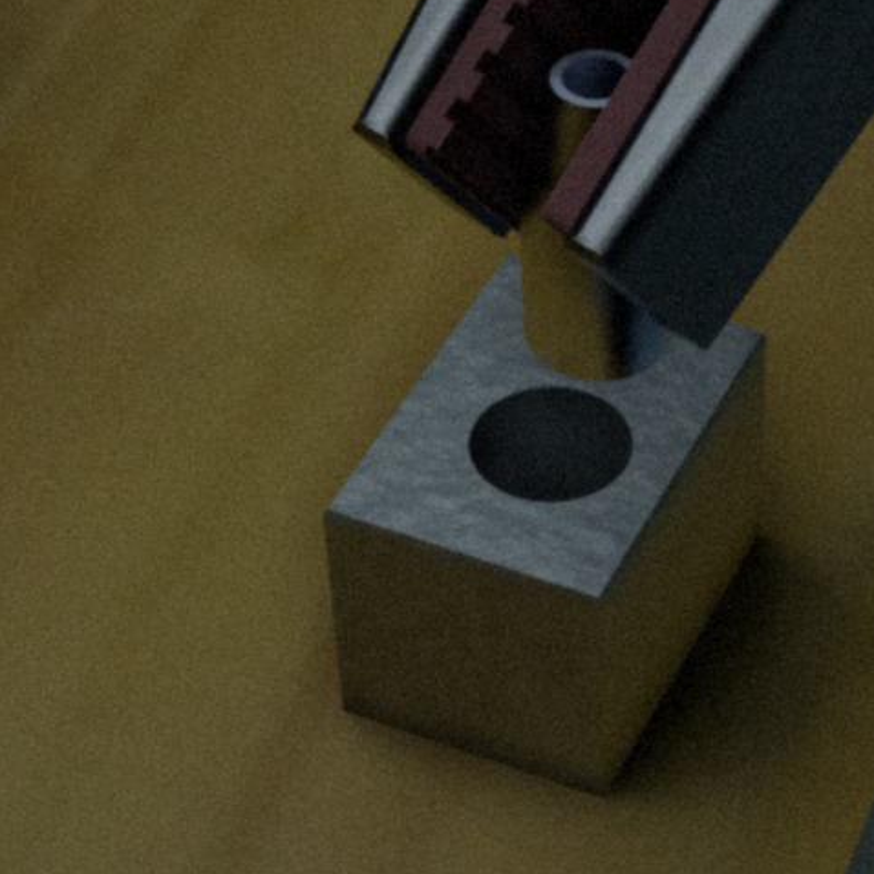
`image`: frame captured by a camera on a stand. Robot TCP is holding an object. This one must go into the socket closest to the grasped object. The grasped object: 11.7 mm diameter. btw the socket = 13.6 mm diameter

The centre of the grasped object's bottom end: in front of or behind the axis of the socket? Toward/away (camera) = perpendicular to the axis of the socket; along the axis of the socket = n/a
In front
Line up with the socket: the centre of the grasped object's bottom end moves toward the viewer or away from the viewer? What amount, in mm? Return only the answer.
Away, 5.4 mm
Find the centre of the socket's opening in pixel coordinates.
(551, 443)
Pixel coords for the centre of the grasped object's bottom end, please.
(598, 333)
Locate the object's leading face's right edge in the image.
(673, 332)
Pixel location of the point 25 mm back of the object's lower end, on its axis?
(595, 78)
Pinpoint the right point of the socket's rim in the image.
(633, 442)
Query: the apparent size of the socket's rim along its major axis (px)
164 px
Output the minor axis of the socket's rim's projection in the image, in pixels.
115 px
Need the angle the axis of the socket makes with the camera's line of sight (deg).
45°
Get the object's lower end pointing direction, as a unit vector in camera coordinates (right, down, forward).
[-0.05, 0.66, 0.75]
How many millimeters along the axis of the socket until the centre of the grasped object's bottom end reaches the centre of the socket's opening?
17.4 mm
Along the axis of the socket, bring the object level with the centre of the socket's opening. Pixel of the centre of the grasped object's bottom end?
(601, 489)
